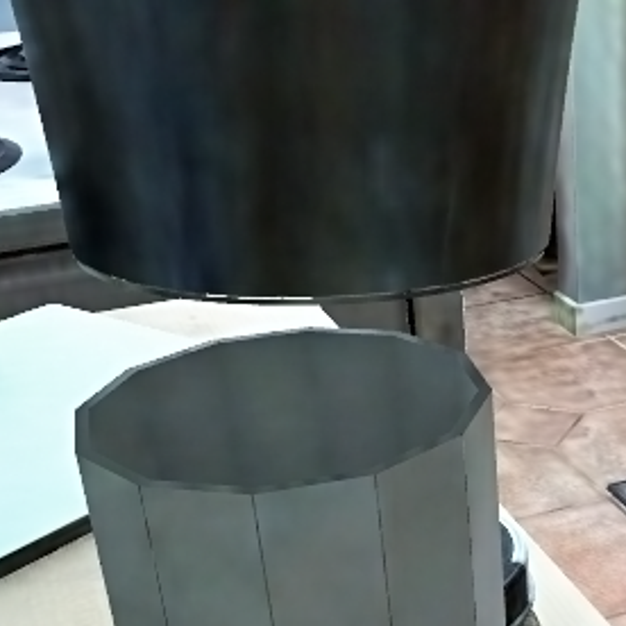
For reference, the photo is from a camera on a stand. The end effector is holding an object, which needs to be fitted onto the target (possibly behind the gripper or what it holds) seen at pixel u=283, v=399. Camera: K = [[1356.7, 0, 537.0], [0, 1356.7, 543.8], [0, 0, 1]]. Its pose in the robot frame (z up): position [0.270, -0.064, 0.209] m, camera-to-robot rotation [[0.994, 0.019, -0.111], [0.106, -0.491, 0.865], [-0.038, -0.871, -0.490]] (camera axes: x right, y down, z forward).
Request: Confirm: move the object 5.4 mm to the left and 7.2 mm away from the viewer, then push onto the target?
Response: No. That move goes the wrong way. Tilt the object's back end 4 degrees to the left and 3 degrees toward the viewer, pivoting on its lower end. Shift the object 5.4 mm to the left and 7.2 mm toward the viewer. Then slide it straight on.
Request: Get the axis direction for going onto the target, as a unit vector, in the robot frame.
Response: [0.00, 0.00, -1.00]
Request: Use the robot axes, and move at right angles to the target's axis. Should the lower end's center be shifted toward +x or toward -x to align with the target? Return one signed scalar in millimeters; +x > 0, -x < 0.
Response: -3.0
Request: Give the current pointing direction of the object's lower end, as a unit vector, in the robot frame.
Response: [-0.05, -0.06, -1.00]
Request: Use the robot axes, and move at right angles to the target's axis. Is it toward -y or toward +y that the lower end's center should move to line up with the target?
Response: -y
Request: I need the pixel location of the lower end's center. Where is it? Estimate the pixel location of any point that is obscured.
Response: [316, 241]
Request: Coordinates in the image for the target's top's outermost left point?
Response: [69, 423]
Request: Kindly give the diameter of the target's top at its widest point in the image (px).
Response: 419 px
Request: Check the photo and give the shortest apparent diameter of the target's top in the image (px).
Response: 160 px
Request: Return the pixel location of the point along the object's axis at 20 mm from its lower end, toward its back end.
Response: [305, 36]
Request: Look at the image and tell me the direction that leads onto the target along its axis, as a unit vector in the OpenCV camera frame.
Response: [0.04, 0.87, 0.49]
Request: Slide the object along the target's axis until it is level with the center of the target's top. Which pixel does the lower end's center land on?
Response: [331, 368]
